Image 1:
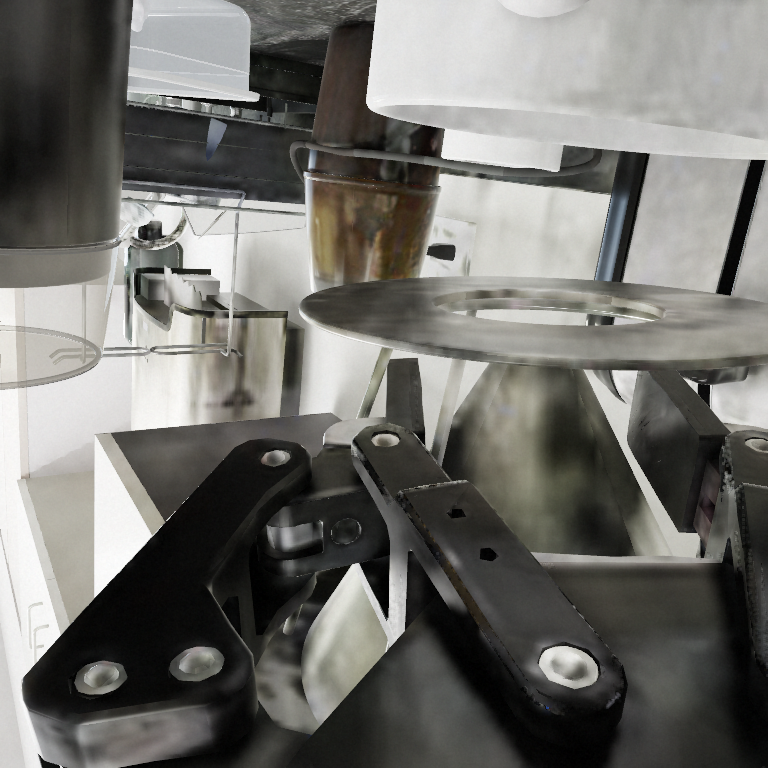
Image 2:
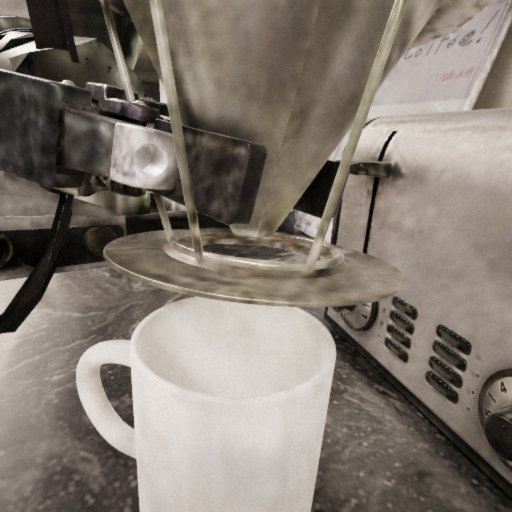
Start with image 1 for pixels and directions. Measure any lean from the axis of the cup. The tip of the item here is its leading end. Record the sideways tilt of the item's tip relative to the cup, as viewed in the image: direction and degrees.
Left, 5.9°

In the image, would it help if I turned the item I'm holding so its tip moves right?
Yes

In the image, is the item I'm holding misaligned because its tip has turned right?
No

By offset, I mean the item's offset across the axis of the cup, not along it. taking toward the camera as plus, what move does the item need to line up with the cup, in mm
+6.6 mm

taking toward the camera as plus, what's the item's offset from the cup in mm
-6.6 mm
